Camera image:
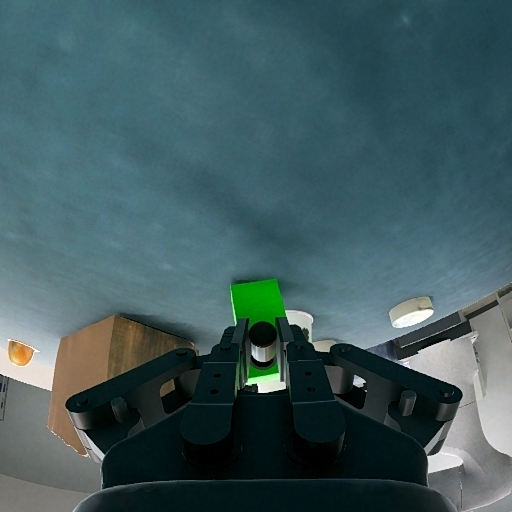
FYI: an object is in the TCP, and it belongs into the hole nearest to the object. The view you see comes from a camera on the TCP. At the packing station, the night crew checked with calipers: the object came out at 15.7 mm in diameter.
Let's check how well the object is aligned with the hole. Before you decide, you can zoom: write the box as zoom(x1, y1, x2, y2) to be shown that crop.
zoom(230, 300, 330, 400)
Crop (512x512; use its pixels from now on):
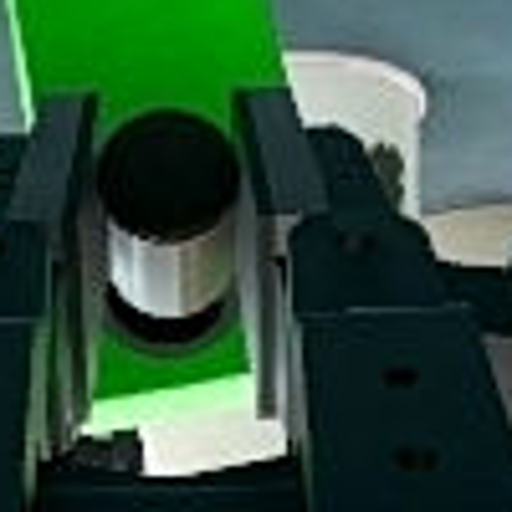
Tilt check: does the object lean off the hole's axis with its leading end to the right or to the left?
Right
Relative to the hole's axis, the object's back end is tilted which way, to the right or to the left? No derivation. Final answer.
Left
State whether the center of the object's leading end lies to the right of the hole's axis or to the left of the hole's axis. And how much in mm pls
0.2 mm left
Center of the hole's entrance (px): [167, 283]
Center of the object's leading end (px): [171, 256]
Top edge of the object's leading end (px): [170, 197]
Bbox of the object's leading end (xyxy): [107, 197, 234, 317]
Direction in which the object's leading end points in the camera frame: [0.03, 0.57, 0.82]
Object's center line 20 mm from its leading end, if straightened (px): [183, 211]
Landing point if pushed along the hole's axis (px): [165, 277]
